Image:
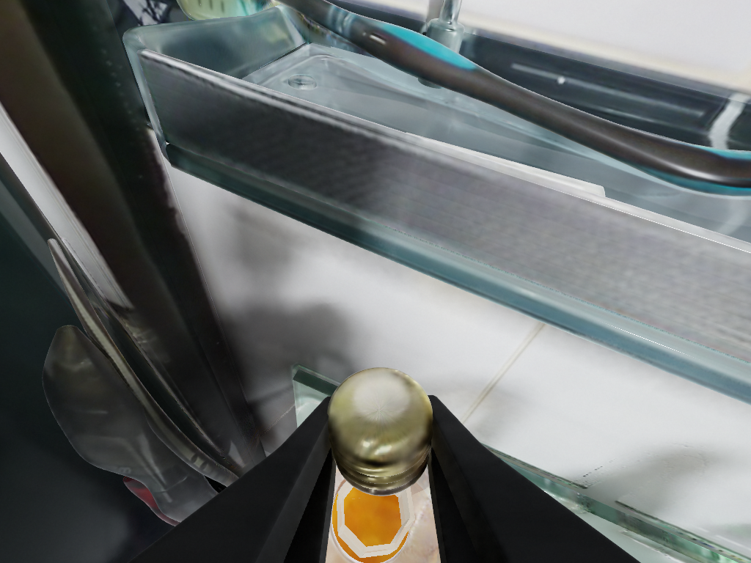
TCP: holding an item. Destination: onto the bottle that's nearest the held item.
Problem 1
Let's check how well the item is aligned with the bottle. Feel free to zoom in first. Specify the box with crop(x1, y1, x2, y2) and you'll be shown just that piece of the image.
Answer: crop(220, 233, 550, 563)
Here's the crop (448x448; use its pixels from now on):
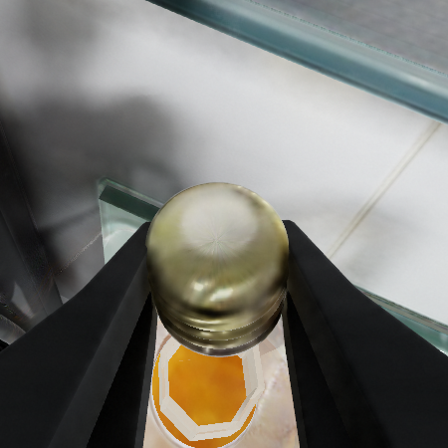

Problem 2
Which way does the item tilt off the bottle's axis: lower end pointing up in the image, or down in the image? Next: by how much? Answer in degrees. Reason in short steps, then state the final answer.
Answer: Lower end at (219, 283)
10 mm back along its center line: (219, 262)
If it were straight, that would be at (225, 266)
The difference has a component of 4.3 px up in the image
At about 5.02 px/mm, that's 4.3 / 5.02 = 0.9 mm
Its top leans asin(0.9 / 10) = 5° that way, so its lower end points down in the image
Answer: down, 5 degrees

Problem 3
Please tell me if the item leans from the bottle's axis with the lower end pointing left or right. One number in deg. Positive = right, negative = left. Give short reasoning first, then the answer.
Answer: Lower end at (219, 283)
10 mm back along its center line: (219, 262)
If it were straight, that would be at (225, 266)
The difference has a component of 6.5 px left
At about 4.9 px/mm, that's 6.5 / 4.9 = 1.3 mm
Its top leans asin(1.3 / 10) = 7° that way, so its lower end points right
Answer: 7

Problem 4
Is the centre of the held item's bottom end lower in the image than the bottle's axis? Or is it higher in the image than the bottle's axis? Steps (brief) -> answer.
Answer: Lower end at (219, 283), bottle at (212, 368)
Gap along the axis ≈ 12.5 mm
Pushed straight on, it lands at (212, 300)
Its miss has a component of 67.2 px up in the image
Scale that way ≈ 4.9 px/mm
Offset = 67.2 / 4.9 = 13.7 mm
Answer: higher

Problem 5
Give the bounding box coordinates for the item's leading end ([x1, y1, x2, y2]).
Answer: [153, 222, 285, 356]

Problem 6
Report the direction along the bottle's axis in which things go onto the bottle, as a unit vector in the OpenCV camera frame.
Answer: [-0.12, 0.66, 0.74]
